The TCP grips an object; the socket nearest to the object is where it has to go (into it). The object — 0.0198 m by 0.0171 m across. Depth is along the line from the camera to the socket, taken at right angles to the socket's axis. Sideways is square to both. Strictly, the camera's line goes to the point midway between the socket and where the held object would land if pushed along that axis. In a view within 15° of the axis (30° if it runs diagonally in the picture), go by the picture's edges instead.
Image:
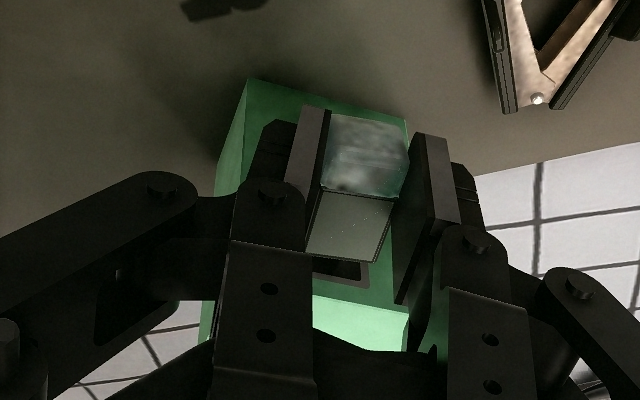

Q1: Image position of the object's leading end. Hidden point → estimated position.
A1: (334, 238)

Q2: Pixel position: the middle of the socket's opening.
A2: (320, 244)

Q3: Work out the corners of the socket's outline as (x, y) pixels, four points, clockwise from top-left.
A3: (280, 207), (357, 225), (361, 281), (279, 264)

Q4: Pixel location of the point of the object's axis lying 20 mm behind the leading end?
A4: (355, 176)

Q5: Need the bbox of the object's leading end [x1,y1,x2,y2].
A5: [295, 211, 375, 266]

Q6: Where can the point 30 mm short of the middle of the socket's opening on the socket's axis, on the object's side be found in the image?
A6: (363, 164)

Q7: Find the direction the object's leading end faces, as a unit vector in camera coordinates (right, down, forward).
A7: [-0.23, 0.76, 0.61]

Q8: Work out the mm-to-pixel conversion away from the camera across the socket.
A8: 2.7

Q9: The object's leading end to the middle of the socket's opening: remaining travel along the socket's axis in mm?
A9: 6.0 mm

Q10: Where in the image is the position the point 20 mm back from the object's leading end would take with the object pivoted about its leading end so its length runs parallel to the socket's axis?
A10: (365, 185)

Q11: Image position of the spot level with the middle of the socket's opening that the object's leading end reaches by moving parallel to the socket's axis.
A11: (326, 252)

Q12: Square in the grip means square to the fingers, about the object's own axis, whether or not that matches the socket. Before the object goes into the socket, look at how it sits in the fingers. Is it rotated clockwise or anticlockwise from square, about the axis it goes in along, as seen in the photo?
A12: It's rotated anticlockwise from square.

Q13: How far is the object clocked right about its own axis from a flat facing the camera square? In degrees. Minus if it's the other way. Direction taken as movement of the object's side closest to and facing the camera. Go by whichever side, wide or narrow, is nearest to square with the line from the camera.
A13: +16

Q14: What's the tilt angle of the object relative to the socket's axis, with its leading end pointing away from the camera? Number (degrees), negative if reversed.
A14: -4

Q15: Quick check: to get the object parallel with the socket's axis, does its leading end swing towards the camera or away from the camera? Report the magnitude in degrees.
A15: 4° away

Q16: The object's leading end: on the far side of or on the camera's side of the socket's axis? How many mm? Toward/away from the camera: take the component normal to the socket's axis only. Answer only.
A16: 1.5 mm to the camera's side

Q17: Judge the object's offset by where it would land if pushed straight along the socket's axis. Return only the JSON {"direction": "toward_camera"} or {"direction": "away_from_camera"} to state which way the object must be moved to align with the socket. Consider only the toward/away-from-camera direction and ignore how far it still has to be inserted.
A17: {"direction": "away_from_camera"}

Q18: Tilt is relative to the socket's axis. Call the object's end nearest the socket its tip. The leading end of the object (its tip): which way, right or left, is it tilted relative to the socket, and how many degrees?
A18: Right, 9°

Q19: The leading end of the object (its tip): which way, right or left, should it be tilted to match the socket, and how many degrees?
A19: Left, 9°
